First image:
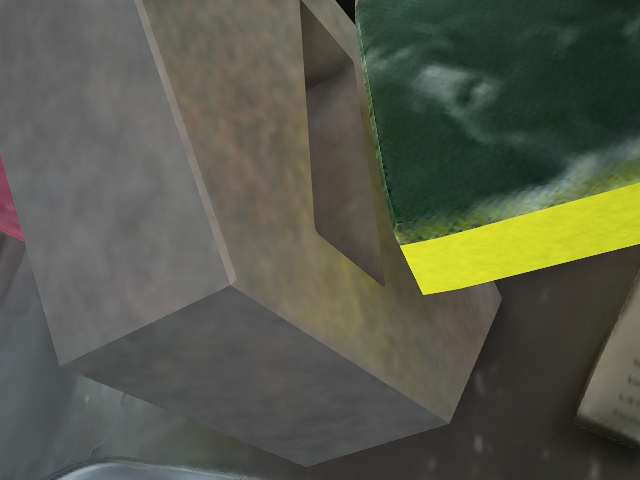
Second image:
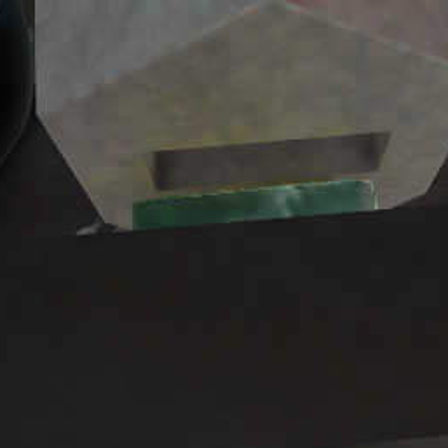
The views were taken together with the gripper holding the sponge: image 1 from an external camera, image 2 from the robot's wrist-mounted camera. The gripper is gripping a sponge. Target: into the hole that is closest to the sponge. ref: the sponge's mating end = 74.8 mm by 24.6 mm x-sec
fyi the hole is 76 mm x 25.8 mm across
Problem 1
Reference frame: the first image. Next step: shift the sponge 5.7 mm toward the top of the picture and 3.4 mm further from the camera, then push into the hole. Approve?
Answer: No. Swing the sponge's rear end 11° toward the top of the picture and 10° nearer to the camera, pivoting on its leading end. Then make that move, and guide it straight in.
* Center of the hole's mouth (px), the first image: (338,129)
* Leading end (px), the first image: (381,134)
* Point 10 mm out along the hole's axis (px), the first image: (374,109)
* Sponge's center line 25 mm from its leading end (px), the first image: (492,99)
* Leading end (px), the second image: (252,194)
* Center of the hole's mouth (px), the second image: (268,162)
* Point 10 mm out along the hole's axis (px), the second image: (271,190)
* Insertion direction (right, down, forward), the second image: [-0.11, -0.96, 0.25]
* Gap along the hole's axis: 9.8 mm
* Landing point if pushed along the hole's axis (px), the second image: (249,167)
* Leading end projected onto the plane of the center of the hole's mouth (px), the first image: (345,153)
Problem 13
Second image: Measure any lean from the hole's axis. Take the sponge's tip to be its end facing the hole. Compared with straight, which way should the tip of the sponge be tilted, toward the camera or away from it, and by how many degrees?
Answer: Away from the camera, 14°
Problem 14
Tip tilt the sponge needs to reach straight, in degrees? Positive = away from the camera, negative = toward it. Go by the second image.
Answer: +14°
